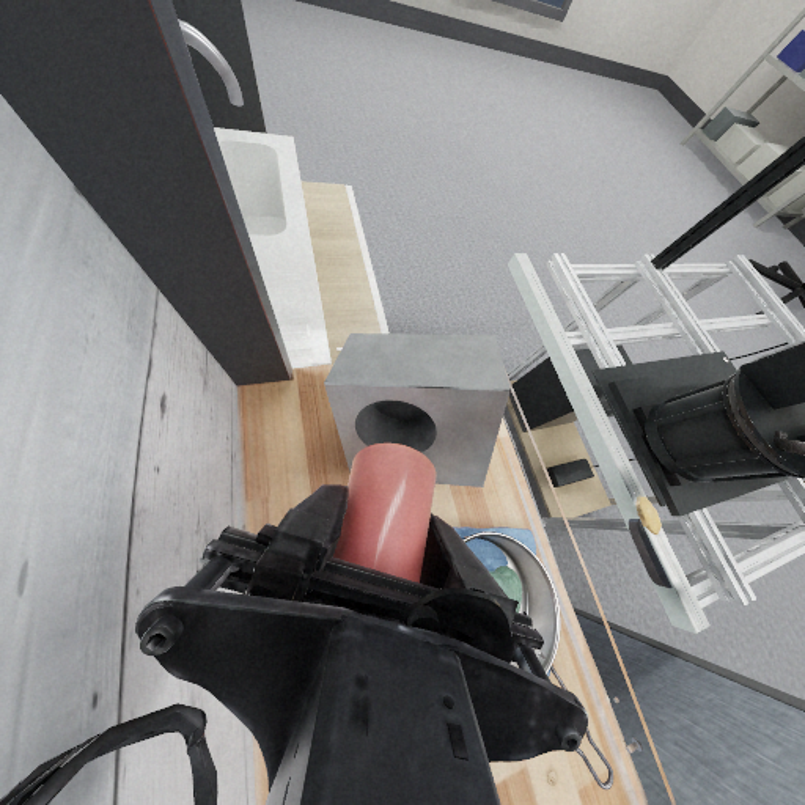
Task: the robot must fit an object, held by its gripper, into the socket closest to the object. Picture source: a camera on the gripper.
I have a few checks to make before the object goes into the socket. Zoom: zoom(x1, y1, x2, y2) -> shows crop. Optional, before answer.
zoom(250, 320, 540, 610)
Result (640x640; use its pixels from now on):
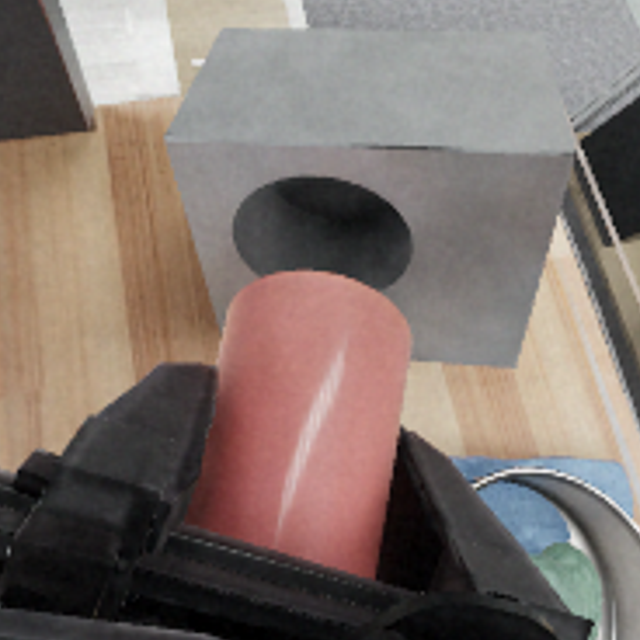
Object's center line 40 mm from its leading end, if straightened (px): (288, 523)
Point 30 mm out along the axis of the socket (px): (303, 346)
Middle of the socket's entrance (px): (321, 244)
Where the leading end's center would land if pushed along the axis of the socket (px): (330, 258)

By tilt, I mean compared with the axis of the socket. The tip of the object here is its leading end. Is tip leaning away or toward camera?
away

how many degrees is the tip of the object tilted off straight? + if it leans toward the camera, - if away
-4°
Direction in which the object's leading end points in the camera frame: [0.13, -0.61, 0.78]

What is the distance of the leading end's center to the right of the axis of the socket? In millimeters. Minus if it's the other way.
2.9

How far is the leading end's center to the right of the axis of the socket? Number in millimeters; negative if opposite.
2.9

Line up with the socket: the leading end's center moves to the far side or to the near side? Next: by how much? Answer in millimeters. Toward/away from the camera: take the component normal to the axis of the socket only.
Near side, 4.6 mm

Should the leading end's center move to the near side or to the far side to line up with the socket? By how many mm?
Near side, 4.6 mm
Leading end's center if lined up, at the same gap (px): (307, 321)
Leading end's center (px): (318, 335)
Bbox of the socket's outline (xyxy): [232, 176, 412, 300]
